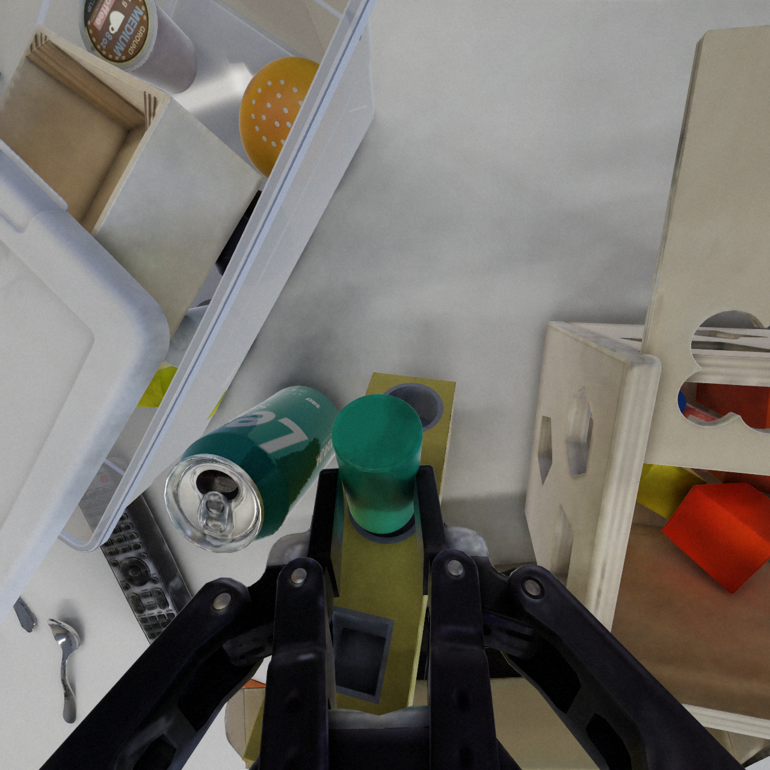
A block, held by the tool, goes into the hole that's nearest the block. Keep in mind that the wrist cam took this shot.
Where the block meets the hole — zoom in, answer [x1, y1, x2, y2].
[240, 360, 490, 610]
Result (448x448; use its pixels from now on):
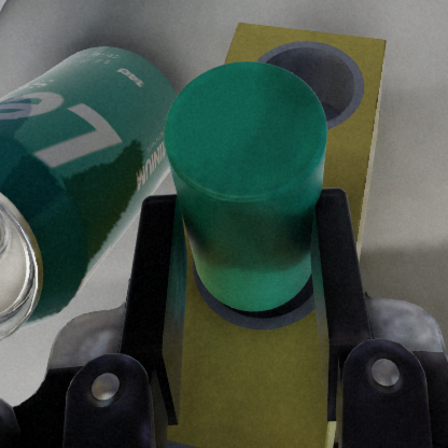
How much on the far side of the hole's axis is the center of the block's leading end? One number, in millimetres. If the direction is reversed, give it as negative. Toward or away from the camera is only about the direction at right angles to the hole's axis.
-0.4
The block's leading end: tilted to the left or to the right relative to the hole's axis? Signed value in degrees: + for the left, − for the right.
1
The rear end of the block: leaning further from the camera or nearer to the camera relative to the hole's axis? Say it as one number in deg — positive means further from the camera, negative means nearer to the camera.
-5
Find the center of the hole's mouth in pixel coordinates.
(263, 258)
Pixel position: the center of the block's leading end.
(255, 251)
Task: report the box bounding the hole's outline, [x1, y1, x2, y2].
[203, 204, 324, 318]
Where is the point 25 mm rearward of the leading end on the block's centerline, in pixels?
(251, 207)
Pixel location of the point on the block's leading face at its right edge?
(314, 243)
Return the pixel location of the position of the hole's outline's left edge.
(203, 267)
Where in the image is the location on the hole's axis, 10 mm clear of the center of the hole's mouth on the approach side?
(261, 239)
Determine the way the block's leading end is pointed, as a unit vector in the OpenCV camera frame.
[0.03, 0.61, 0.79]
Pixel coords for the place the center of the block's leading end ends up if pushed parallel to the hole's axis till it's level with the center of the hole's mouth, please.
(256, 260)
